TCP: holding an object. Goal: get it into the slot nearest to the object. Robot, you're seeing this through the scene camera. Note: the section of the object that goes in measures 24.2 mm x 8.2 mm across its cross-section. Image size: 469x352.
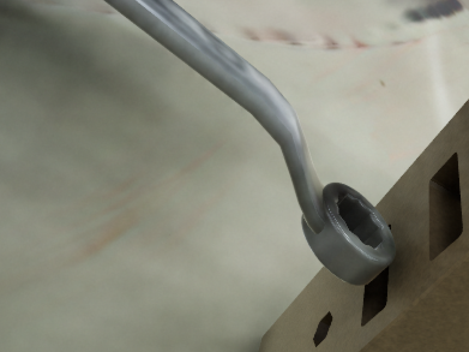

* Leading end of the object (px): [384, 258]
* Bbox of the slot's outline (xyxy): [360, 221, 391, 330]
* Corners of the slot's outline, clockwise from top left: [391, 221], [386, 305], [360, 330], [368, 247]
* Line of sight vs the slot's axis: 69 deg
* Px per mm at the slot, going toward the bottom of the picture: 4.7
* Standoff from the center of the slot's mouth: 1 mm
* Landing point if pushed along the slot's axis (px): [388, 260]
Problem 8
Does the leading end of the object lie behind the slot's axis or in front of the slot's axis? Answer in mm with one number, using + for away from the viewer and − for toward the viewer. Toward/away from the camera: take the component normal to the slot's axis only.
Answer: -2
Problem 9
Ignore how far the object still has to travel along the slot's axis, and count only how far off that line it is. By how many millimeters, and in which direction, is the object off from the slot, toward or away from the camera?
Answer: 2 mm toward the camera
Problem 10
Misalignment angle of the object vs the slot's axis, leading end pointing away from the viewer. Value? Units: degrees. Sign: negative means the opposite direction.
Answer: 4
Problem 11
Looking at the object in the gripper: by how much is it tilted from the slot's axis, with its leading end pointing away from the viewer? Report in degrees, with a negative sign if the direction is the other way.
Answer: 4
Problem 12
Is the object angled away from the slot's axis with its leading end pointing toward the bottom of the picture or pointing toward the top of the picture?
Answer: Down
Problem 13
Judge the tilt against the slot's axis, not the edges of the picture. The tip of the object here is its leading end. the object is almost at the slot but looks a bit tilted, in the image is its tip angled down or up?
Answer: its tip is angled down.
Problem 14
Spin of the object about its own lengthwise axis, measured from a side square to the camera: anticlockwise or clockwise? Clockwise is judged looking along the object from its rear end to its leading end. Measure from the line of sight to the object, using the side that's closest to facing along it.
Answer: Clockwise
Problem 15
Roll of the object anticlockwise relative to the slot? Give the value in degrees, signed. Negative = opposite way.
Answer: 11
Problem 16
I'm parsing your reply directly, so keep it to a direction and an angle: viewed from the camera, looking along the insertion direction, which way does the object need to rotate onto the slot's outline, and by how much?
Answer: clockwise 11°
